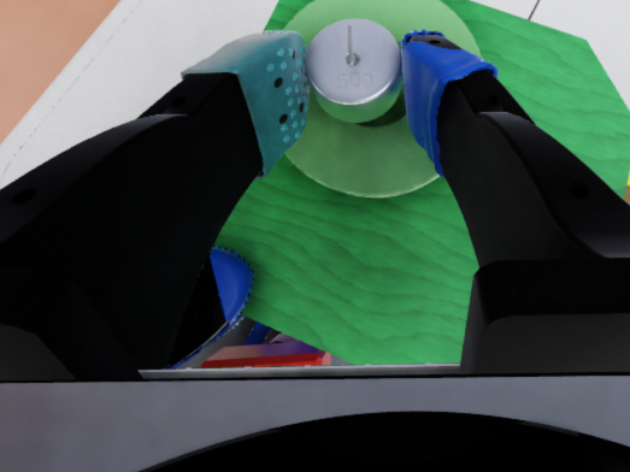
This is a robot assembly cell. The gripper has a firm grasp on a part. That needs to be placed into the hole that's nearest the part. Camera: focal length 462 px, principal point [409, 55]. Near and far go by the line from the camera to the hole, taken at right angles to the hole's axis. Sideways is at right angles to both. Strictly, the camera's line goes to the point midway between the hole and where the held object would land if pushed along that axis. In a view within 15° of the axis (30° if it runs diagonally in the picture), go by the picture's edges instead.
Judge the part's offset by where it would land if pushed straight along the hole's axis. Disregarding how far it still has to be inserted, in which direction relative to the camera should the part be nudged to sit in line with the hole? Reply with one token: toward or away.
away
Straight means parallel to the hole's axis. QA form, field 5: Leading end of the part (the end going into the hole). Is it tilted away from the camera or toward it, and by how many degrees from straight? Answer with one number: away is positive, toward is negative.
-7.1°
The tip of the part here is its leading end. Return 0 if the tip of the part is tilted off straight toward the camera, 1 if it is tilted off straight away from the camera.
0
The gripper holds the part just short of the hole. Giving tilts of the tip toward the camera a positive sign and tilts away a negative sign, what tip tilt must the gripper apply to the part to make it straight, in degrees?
-7.1°
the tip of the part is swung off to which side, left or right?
left
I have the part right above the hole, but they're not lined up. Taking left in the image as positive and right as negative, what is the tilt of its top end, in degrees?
-3.5°
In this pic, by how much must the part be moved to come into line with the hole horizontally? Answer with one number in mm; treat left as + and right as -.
-4.6 mm
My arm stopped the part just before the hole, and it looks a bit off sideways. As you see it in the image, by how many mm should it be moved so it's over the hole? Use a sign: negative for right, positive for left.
-4.6 mm
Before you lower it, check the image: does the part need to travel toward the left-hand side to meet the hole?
No
